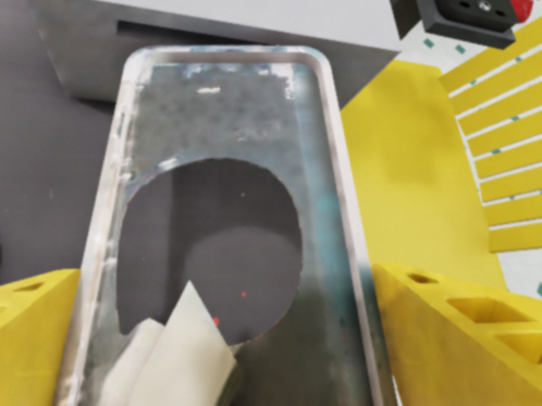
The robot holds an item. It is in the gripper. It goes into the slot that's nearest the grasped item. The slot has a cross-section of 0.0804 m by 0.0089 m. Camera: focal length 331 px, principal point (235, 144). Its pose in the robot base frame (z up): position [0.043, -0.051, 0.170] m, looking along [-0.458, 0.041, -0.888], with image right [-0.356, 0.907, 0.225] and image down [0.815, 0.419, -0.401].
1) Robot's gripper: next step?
Tilt the item's back end 6° away from the camera, pivoting on its leading end. Turn it 12° clockwise, as seen from its back end. Move the item 5.5 mm left. Then slide it straight in.

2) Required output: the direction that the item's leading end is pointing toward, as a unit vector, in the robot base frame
[-0.93, -0.35, -0.10]

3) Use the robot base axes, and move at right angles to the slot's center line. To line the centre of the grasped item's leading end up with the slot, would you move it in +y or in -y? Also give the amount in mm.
5.0 mm -y

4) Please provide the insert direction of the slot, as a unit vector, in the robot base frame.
[-0.93, -0.37, 0.00]

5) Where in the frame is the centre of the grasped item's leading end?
(228, 52)

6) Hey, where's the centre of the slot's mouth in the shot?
(215, 43)

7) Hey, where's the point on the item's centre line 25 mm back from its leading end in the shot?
(227, 101)

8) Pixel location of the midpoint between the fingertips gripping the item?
(226, 280)

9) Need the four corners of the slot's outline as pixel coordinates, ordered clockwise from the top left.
(113, 19), (308, 50), (300, 63), (115, 35)

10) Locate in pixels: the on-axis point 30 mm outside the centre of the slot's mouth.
(213, 104)

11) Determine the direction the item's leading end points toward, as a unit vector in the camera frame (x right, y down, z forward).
[-0.01, -0.87, 0.50]

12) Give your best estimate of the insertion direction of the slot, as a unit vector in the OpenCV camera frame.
[0.00, -0.91, 0.41]

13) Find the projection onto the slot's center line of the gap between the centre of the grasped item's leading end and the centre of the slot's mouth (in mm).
5.0

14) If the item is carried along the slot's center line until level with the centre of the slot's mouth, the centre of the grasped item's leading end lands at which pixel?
(228, 43)
